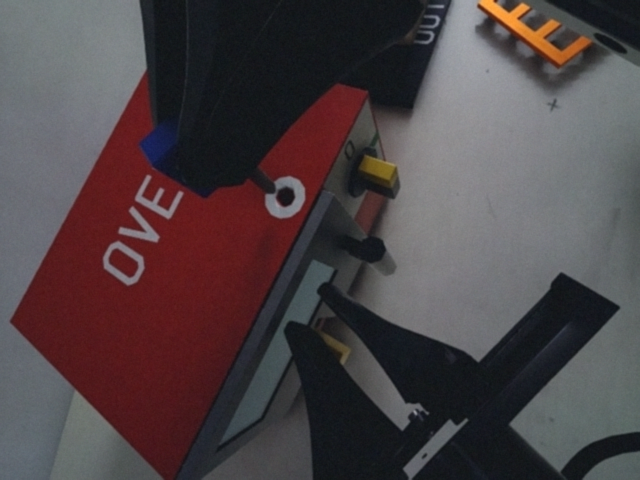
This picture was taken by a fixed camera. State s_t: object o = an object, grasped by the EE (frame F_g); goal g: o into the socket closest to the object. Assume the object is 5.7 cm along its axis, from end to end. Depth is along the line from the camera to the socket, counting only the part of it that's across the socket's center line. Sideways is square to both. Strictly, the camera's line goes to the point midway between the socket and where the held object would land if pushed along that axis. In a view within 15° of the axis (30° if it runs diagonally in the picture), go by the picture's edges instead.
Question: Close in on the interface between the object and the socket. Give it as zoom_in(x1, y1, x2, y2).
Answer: zoom_in(230, 130, 330, 230)
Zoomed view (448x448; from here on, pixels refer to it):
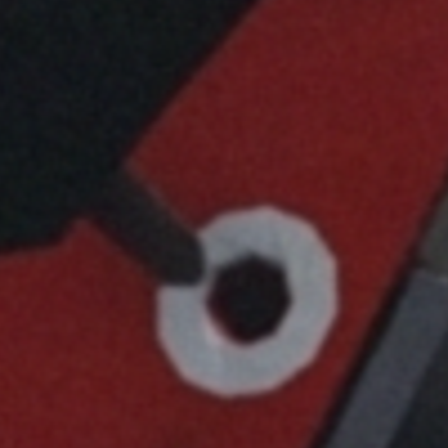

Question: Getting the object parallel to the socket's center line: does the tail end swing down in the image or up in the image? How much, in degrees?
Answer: 3 degrees down

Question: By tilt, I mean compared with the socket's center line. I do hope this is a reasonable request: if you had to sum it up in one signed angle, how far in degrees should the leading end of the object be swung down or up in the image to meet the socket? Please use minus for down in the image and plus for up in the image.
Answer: +3°

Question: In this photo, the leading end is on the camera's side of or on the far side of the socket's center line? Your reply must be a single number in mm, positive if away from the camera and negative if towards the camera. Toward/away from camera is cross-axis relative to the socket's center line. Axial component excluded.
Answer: 2.1

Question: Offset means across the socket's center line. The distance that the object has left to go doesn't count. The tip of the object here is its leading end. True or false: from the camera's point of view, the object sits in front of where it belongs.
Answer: False

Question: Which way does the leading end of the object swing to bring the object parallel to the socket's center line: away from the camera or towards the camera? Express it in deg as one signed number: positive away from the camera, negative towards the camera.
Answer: 0

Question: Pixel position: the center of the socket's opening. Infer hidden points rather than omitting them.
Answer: [245, 301]

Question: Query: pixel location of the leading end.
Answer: [195, 277]

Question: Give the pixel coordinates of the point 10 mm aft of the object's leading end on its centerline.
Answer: [152, 235]

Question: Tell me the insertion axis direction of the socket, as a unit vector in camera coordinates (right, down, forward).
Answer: [0.30, 0.20, 0.93]

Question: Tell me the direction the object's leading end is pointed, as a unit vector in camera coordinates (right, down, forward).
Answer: [0.27, 0.24, 0.93]

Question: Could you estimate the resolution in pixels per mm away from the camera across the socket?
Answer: 8.4

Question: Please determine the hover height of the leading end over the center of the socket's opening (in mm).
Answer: 6.8

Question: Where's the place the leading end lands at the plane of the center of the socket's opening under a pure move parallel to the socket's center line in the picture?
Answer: [224, 299]
